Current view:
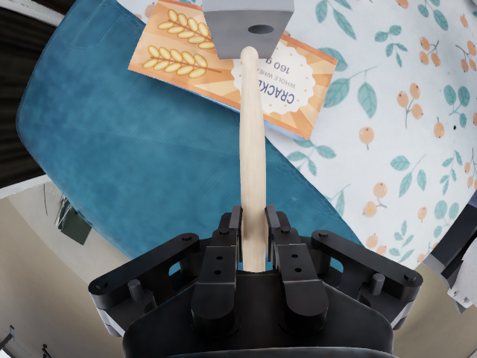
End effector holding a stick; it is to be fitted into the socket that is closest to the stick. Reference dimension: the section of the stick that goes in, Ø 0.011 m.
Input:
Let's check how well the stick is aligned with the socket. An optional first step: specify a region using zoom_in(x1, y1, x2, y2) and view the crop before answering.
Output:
zoom_in(200, 0, 310, 110)
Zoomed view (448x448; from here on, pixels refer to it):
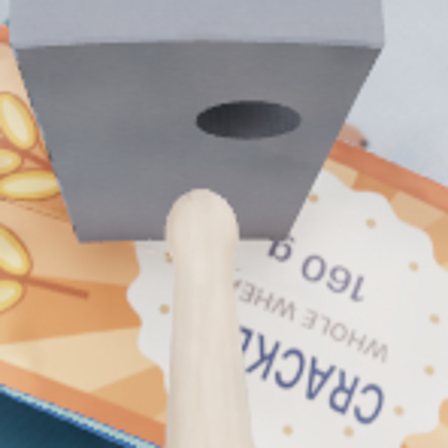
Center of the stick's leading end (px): (199, 191)
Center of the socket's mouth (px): (248, 121)
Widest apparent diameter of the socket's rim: 106 px
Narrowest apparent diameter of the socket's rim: 38 px
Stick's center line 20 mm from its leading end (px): (204, 313)
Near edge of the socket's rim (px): (249, 101)
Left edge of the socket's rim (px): (195, 122)
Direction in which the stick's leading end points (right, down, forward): [-0.03, -0.98, -0.20]
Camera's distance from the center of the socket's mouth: 16.0 cm
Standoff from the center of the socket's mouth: 12.1 mm
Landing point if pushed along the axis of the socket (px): (197, 121)
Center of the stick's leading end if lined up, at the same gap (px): (251, 190)
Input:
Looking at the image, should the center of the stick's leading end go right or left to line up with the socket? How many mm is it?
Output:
7.9 mm right
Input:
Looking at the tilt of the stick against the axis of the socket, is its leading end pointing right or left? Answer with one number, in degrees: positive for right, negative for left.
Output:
-1
